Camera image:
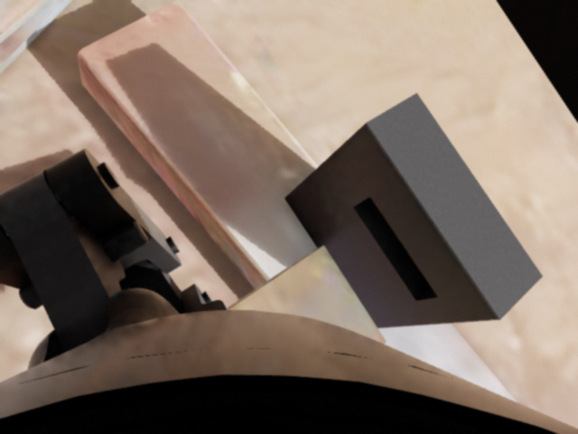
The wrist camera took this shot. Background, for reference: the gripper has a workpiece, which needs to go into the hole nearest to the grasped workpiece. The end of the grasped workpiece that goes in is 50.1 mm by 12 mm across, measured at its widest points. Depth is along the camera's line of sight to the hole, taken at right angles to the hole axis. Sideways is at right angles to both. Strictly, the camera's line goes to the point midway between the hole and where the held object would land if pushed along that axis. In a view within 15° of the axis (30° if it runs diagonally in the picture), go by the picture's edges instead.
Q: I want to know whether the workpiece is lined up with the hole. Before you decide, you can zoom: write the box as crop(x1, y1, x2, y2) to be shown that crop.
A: crop(230, 110, 500, 380)
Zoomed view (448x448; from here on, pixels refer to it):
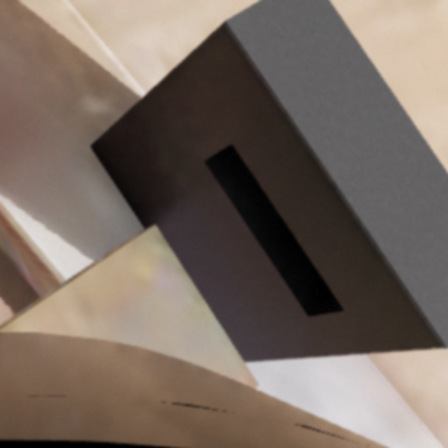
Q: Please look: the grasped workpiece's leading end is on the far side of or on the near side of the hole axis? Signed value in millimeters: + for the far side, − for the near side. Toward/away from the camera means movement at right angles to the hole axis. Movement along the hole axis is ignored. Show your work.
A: Leading end at (196, 307), hole at (271, 232)
Gap along the axis ≈ 33.3 mm
Pushed straight in, it lands at (279, 241)
Its miss has a component of 0.5 px to the near side
Scale that way ≈ 1.9 px/mm
Offset = 0.5 / 1.9 = 0.3 mm
=> -0.3
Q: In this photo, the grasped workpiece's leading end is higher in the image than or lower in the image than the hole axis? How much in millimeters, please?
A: lower, 3.2 mm
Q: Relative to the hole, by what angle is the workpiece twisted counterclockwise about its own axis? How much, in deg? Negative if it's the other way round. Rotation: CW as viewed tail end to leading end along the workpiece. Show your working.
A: Across its leading end, its midline runs from (145, 228) to (247, 387)
Matched to the hole, that would run from (145, 228) to (247, 387)
So it's rolled about 0°
=> 0
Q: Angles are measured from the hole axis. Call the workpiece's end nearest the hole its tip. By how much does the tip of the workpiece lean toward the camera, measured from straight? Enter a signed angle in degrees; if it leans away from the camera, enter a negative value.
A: -5°
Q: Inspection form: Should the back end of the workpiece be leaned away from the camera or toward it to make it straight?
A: The back end should be leaned 5° away from the camera.
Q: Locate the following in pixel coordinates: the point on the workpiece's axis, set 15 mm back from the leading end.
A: (156, 339)
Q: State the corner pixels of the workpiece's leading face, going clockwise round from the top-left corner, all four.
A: (135, 233), (155, 223), (260, 385), (234, 388)
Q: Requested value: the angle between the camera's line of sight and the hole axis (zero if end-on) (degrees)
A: 57°
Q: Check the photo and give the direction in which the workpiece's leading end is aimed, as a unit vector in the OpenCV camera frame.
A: [0.74, -0.46, 0.50]
